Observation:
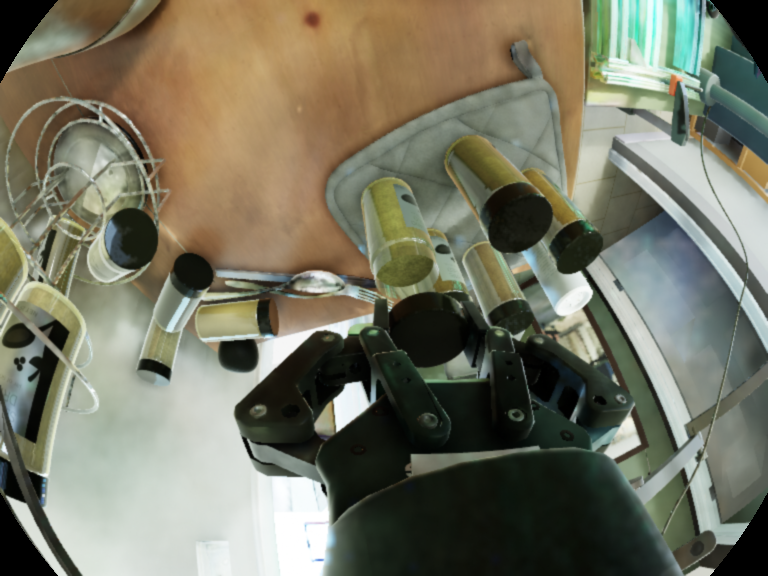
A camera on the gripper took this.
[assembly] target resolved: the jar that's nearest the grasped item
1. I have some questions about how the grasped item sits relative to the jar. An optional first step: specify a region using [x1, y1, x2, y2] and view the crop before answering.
[340, 220, 510, 390]
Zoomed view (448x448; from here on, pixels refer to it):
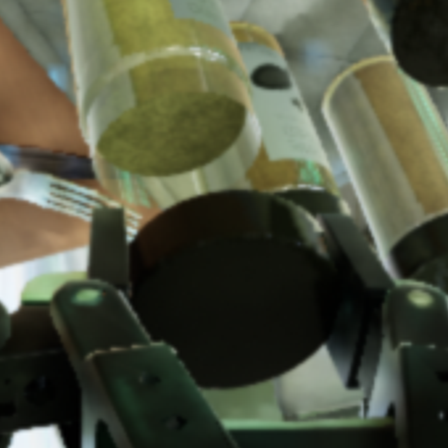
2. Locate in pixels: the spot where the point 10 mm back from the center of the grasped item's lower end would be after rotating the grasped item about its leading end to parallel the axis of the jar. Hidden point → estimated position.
[235, 315]
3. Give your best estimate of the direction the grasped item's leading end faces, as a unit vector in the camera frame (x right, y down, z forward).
[-0.04, -0.59, 0.81]
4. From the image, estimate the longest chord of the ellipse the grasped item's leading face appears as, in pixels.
212 px
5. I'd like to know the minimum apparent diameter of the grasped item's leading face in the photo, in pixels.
152 px
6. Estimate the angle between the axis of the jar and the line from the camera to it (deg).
48 degrees
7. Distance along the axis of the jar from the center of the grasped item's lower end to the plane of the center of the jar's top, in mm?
42.9 mm
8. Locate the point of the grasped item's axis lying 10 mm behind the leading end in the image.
[231, 308]
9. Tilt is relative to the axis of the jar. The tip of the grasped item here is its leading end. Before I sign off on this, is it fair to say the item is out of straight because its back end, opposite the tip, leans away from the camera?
No
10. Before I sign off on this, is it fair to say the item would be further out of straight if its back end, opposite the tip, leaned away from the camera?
No
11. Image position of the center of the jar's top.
[171, 126]
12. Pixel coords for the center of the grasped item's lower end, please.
[224, 273]
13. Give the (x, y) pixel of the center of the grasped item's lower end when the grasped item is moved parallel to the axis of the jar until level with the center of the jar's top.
[186, 124]
